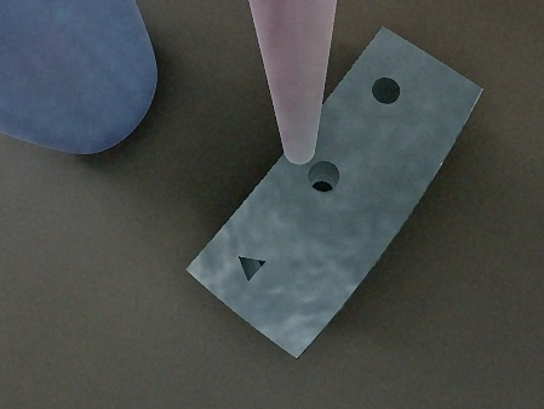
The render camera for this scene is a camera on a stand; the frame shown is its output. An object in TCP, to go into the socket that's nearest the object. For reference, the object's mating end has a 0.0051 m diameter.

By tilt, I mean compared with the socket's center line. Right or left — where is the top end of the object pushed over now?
It is pushed over to the right.
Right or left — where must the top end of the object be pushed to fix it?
It must be pushed to the left.
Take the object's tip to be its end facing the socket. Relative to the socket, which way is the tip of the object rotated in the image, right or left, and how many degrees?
Left, 2 degrees
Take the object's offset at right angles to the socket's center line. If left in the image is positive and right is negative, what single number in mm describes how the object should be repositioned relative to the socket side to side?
-4.5 mm
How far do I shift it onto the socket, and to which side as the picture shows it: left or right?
4.5 mm to the right
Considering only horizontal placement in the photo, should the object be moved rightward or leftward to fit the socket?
It should be moved rightward.
